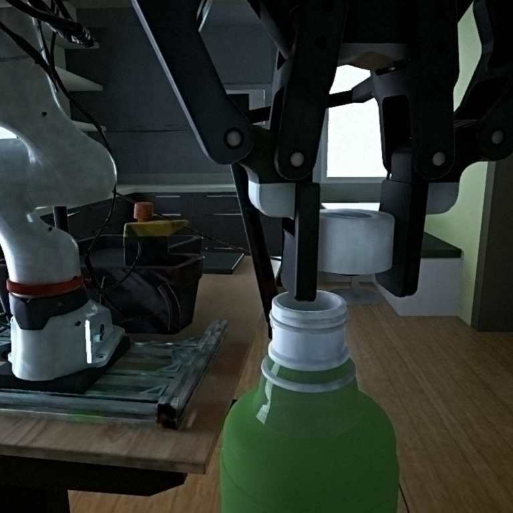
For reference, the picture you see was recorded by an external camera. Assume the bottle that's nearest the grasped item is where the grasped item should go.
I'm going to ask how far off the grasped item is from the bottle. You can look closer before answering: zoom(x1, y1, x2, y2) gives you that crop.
zoom(170, 140, 420, 390)
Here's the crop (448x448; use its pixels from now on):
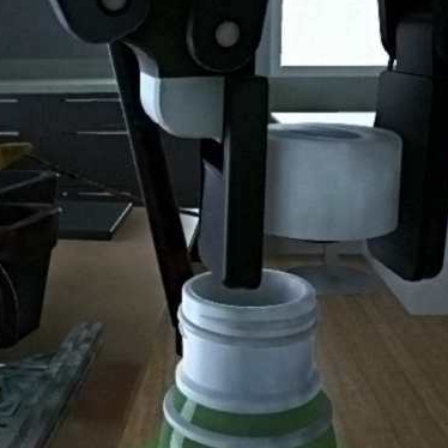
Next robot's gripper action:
Move the grasped item 13 mm to the left and 3 mm toward the viewer. Then push it straight on.
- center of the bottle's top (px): (248, 286)
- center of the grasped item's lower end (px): (315, 219)
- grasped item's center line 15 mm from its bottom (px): (319, 142)
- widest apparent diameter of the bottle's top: 133 px
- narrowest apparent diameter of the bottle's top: 42 px
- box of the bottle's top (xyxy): [182, 266, 315, 309]
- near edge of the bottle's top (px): (244, 309)
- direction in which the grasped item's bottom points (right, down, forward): [0.00, 0.97, 0.23]
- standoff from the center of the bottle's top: 13 mm
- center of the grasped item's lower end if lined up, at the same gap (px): (249, 220)
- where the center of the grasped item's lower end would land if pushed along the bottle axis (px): (313, 285)
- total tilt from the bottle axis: 0.9°
